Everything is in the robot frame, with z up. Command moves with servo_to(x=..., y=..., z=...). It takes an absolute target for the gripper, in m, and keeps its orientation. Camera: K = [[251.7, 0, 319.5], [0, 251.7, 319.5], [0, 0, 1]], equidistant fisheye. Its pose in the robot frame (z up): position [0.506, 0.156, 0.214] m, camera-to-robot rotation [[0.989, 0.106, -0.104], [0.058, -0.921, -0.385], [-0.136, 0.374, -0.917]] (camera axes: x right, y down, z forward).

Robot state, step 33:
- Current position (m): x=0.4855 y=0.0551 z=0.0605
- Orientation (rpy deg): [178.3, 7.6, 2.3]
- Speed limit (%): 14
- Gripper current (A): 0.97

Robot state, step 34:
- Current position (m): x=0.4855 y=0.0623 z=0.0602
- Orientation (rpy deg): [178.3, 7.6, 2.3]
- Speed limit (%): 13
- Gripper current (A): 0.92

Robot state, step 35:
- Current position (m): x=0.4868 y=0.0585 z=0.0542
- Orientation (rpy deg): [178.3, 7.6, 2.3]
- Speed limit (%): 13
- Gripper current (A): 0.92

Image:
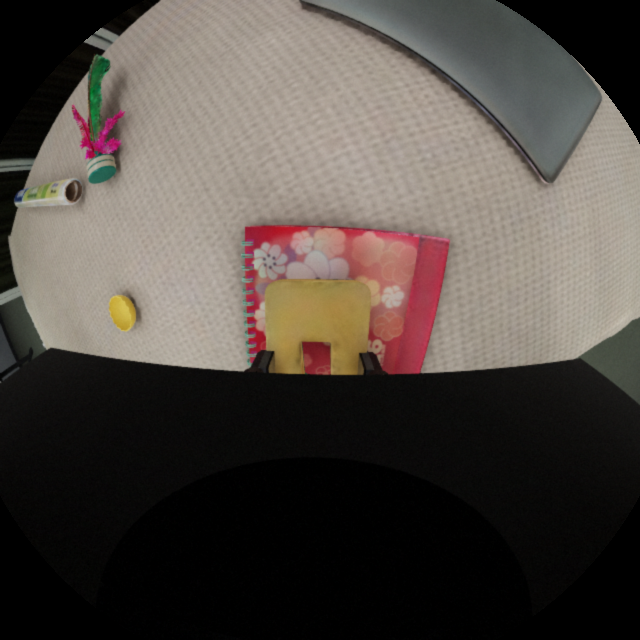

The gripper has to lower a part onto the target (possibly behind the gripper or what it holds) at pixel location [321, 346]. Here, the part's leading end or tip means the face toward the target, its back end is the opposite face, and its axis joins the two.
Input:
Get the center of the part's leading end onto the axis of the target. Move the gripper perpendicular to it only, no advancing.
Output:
servo_to(x=0.4874, y=0.0479, z=0.0542)
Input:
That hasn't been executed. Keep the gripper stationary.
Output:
servo_to(x=0.4868, y=0.0585, z=0.0542)
